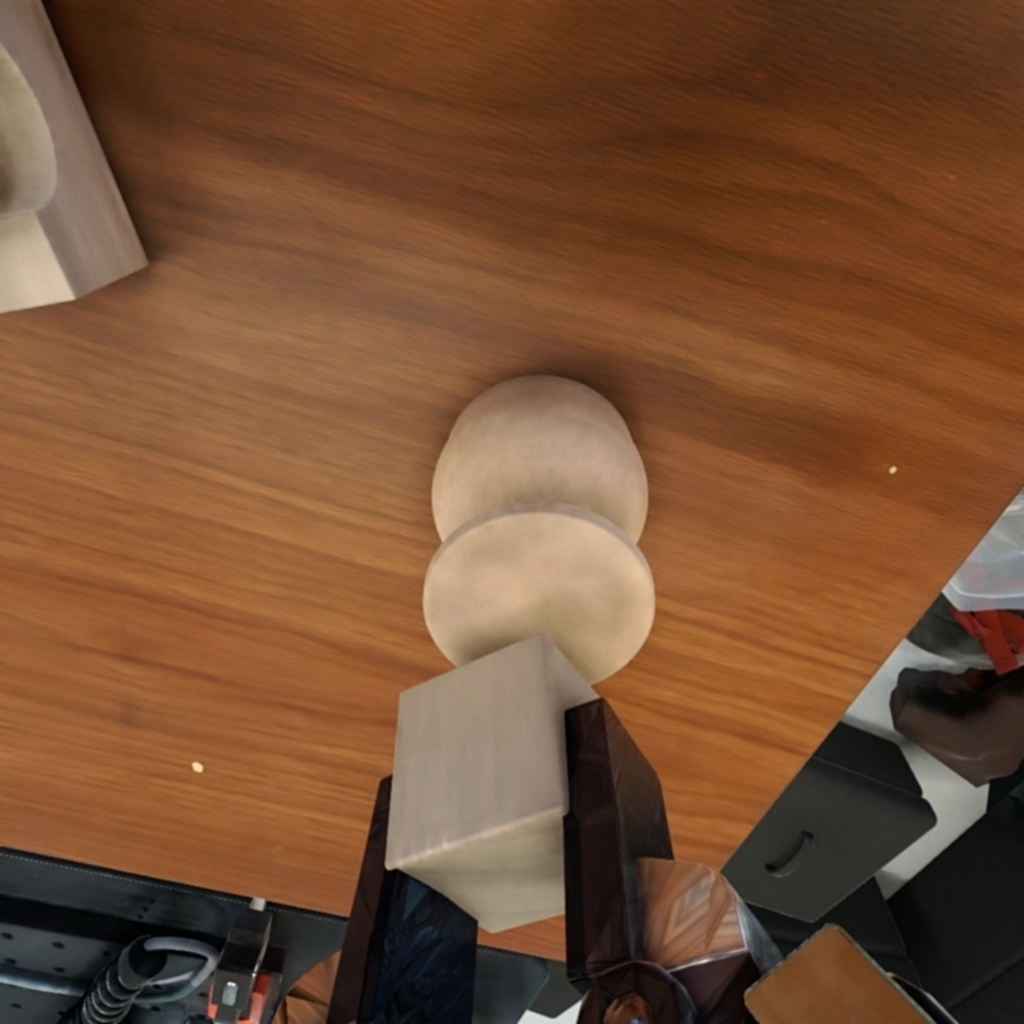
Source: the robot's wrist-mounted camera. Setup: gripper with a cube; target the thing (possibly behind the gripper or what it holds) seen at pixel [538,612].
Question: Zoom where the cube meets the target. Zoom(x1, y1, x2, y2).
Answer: zoom(220, 424, 820, 1024)
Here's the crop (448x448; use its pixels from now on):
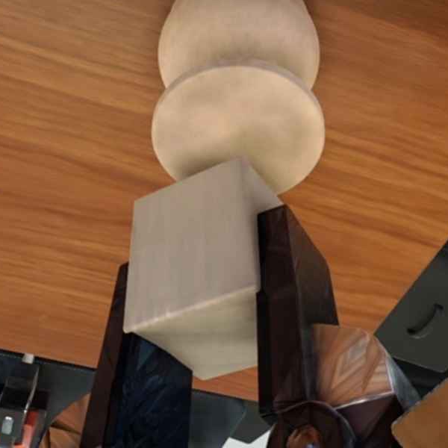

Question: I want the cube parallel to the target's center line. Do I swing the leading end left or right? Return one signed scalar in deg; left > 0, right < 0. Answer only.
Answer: -4

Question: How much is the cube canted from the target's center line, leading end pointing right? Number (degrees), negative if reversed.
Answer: -4

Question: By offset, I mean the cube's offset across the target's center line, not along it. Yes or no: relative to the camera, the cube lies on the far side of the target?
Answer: Yes

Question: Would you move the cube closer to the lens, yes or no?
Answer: Yes

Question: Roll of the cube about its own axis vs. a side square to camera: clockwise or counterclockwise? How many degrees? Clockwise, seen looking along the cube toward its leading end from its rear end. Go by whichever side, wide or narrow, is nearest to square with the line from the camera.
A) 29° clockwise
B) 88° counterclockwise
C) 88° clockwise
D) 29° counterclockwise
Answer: D

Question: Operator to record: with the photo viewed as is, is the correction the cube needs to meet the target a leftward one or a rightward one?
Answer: Rightward

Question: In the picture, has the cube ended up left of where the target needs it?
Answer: Yes

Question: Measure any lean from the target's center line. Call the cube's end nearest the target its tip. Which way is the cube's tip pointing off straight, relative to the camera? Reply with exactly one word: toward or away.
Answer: toward

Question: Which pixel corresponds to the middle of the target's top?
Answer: (237,140)

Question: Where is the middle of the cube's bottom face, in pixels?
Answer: (218,209)

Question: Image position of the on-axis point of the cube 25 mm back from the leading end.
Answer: (222,316)

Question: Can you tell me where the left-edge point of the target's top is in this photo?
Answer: (150,137)

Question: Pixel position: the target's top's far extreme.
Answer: (234,203)

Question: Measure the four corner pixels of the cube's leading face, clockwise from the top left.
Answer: (132,198), (241,153), (299,220), (199,256)

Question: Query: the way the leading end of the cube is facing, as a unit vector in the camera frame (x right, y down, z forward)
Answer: [-0.04, -0.63, 0.78]

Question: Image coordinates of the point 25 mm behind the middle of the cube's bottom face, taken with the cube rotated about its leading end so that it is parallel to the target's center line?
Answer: (213,306)

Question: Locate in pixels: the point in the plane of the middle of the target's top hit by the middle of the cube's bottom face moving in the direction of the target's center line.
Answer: (219,183)
